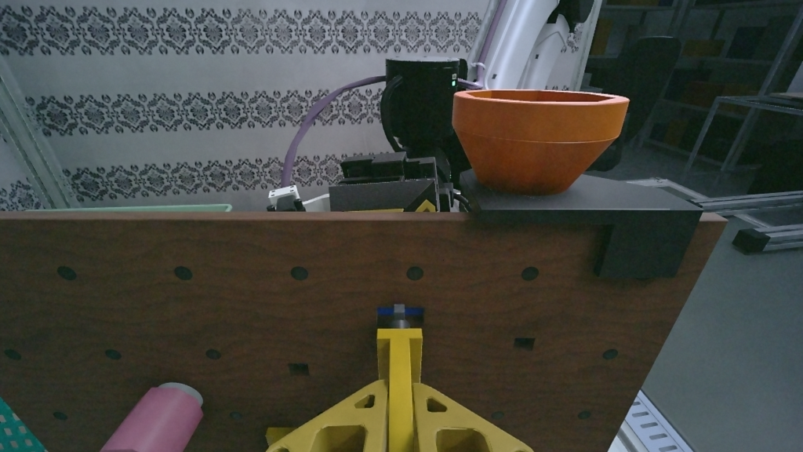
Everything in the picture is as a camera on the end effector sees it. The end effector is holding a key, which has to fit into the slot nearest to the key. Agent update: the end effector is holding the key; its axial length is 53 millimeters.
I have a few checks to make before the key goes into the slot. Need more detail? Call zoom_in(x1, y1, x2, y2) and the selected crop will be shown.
zoom_in(210, 192, 470, 452)
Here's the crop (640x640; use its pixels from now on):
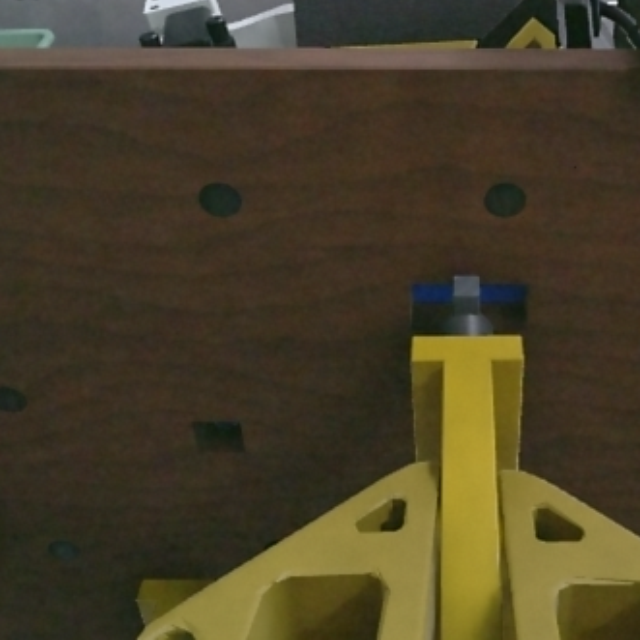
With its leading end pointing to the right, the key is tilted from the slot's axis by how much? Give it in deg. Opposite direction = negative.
-1
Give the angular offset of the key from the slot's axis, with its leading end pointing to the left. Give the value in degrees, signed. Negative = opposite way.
+1
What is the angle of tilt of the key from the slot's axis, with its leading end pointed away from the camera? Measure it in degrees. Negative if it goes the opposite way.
-3
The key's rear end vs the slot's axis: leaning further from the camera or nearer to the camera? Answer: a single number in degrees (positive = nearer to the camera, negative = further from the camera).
-3
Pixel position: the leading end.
[465, 313]
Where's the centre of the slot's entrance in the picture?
[469, 307]
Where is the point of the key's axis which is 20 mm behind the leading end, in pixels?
[467, 429]
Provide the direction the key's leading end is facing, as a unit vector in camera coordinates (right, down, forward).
[-0.02, -0.52, 0.85]
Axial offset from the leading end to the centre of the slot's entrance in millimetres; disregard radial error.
1.1 mm
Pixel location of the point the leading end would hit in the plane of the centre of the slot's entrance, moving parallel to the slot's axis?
[465, 307]
